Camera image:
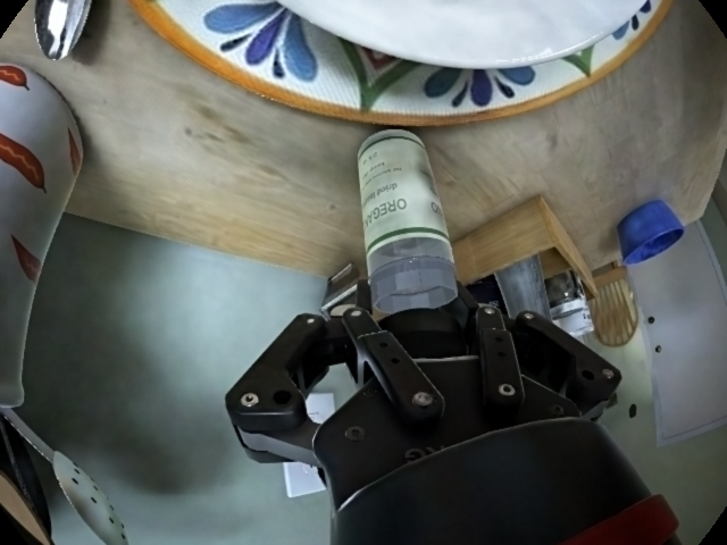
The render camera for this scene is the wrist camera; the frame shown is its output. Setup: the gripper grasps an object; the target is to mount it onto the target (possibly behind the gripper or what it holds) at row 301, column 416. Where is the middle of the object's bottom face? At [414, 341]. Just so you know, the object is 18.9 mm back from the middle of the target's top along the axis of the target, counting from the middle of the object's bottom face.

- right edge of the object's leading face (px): [462, 332]
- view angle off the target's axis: 73°
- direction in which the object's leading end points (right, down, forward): [-0.02, -0.62, 0.78]
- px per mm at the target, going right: 2.0
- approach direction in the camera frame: [-0.09, -0.91, 0.41]
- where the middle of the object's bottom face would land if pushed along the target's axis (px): [410, 307]
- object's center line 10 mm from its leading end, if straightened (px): [417, 360]

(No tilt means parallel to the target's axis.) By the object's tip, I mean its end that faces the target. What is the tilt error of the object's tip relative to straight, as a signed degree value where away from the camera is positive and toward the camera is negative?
+28°

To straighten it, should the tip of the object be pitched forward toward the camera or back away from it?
The tip should be pitched forward toward the camera.

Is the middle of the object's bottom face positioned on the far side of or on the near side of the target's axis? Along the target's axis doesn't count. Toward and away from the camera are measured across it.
far side

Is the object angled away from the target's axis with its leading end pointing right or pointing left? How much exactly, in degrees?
left, 2°

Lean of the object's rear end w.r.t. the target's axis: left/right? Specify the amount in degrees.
right, 2°
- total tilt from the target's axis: 28°
